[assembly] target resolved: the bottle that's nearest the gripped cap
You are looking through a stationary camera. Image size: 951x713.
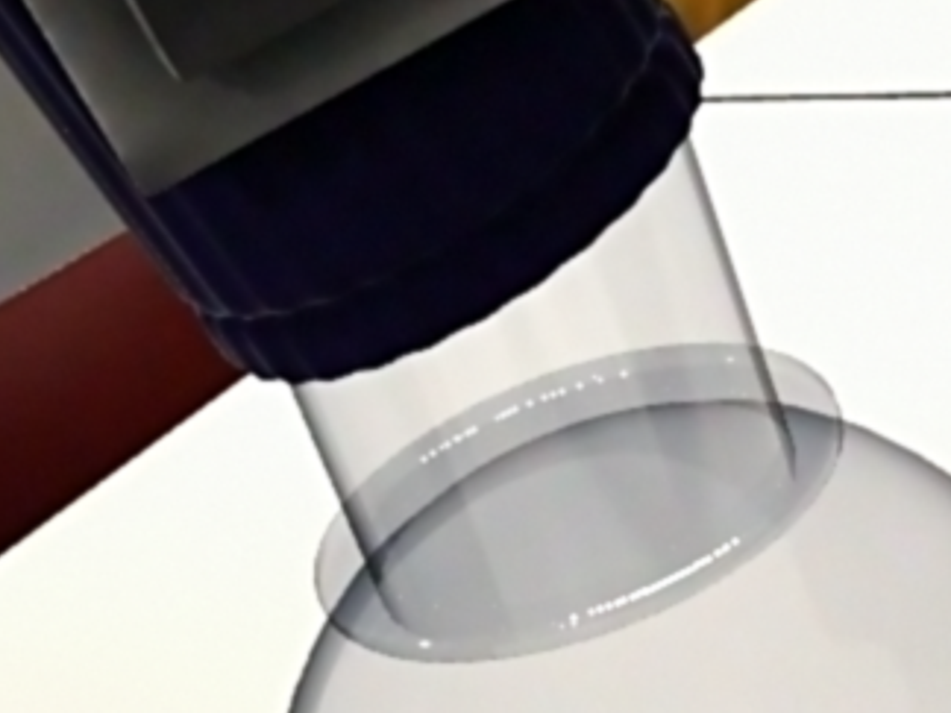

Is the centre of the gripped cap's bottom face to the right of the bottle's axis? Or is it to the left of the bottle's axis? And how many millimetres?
0.1 mm left
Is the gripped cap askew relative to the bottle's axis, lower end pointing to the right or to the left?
right
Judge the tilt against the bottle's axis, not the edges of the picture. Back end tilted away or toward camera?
toward
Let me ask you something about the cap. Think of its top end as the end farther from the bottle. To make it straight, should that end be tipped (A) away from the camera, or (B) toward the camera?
A
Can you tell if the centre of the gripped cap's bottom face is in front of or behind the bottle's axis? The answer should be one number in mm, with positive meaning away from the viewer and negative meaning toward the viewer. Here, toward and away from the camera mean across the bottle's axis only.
0.7
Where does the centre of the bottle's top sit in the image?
(573, 478)
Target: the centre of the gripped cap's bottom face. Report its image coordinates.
(467, 206)
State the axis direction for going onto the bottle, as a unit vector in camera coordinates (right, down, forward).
[0.28, 0.86, 0.43]
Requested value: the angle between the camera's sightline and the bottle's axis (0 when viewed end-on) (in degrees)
64
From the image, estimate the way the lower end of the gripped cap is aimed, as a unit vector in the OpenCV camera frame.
[0.46, 0.75, 0.48]
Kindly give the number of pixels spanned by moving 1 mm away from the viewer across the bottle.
7.8
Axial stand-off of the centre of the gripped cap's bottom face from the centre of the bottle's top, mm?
17.1 mm
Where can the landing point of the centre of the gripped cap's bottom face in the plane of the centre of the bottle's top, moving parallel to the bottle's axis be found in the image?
(570, 474)
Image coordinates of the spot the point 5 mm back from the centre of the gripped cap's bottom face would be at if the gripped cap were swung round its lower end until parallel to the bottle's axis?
(435, 122)
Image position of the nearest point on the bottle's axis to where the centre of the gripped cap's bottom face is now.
(470, 210)
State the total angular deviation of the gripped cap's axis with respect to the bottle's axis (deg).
13
